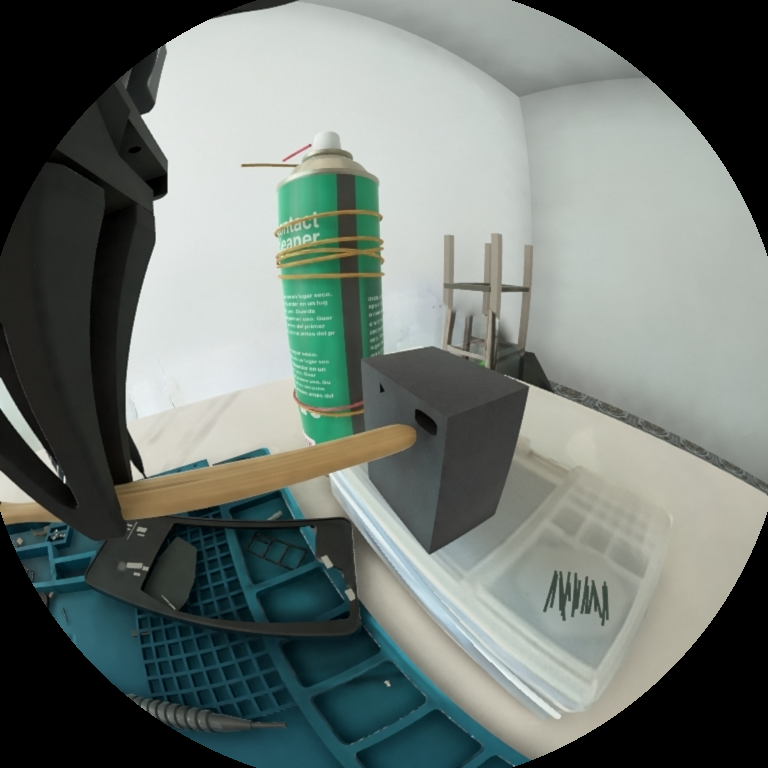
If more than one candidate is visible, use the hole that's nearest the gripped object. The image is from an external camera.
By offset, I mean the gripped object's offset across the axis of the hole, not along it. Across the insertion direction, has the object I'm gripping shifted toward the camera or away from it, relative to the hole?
It has shifted away from the camera.

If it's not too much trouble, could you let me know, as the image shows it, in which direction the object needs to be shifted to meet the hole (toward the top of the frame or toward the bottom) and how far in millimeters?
Toward the top of the frame, 1.7 mm
